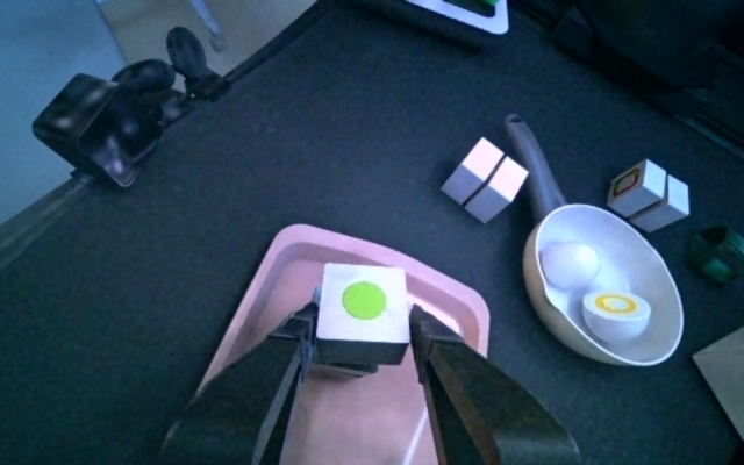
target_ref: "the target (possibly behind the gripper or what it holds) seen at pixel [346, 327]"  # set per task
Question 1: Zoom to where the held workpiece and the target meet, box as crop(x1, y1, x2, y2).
crop(280, 250, 450, 420)
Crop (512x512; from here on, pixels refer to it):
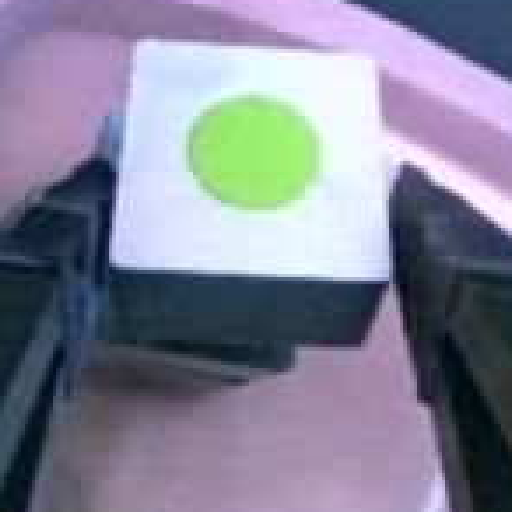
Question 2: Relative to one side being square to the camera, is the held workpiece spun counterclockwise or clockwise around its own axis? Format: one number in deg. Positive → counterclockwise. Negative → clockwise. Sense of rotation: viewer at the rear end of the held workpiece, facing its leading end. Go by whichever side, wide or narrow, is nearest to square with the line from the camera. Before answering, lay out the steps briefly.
Across its leading end, its midline runs from (121, 220) to (360, 233)
Square to the camera, that would run from (123, 207) to (360, 246)
So it's rolled about 7° counterclockwise
=> 7
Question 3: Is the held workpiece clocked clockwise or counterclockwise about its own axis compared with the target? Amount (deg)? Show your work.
Across its leading end, its midline runs from (121, 220) to (360, 233)
Matched to the target, that would run from (122, 212) to (360, 241)
So it's rolled about 4° counterclockwise
=> 4° counterclockwise
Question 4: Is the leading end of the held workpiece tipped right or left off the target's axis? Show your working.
Leading end at (241, 227)
20 mm back along its center line: (253, 155)
If it were straight, that would be at (276, 198)
The difference has a component of 20.9 px left
At about 7.02 px/mm, that's 20.9 / 7.02 = 3.0 mm
Its rear end leans asin(3.0 / 20) = 9° that way, so its leading end points right
=> right
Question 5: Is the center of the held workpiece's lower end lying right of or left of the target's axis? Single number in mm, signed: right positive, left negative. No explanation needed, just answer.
4.2
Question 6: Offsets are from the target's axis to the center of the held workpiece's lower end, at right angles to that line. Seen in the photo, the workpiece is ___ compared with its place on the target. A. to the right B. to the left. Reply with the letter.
A
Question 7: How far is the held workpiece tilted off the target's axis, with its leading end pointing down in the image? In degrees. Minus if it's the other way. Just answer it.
18
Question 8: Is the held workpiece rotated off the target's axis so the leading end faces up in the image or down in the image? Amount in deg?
18° down
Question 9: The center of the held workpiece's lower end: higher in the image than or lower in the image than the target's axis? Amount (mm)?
0.8 mm lower
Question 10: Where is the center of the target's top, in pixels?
(199, 234)
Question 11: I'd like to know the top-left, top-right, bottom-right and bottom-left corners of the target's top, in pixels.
(109, 102), (321, 147), (295, 375), (59, 334)
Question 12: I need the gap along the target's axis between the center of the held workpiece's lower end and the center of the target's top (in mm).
11.7
